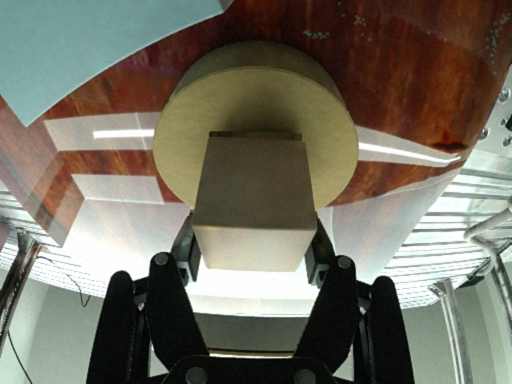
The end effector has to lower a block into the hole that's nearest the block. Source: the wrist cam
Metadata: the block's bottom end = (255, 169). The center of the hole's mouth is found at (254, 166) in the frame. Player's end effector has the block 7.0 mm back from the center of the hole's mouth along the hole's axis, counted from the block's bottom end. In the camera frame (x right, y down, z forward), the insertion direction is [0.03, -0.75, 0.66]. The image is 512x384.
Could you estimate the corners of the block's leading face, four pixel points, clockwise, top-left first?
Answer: (208, 135), (305, 140), (291, 197), (215, 194)

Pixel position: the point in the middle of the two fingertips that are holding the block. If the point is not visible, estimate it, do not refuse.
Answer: (253, 218)

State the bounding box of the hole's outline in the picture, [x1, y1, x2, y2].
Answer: [208, 131, 302, 195]

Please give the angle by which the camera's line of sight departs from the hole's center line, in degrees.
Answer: 43°

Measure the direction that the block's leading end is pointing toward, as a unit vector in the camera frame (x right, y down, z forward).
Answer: [0.02, -0.80, 0.60]

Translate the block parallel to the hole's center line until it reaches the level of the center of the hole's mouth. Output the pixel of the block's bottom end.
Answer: (255, 162)

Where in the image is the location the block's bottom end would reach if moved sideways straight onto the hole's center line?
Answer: (254, 173)

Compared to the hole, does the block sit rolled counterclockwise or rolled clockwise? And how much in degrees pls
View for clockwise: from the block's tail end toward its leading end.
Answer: Clockwise, 2°

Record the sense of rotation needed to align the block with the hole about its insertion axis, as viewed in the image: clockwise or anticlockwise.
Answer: anticlockwise

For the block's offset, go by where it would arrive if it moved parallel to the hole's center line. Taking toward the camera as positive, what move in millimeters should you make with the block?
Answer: -3.4 mm

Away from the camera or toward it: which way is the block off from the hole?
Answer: toward

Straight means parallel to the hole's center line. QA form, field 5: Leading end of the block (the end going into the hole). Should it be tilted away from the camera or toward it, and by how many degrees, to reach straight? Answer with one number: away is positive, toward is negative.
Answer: 4°

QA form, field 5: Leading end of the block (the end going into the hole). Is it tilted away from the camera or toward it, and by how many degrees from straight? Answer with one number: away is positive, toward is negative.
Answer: -4°

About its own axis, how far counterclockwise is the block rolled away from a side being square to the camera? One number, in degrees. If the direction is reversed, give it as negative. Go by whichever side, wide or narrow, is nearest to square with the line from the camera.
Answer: -1
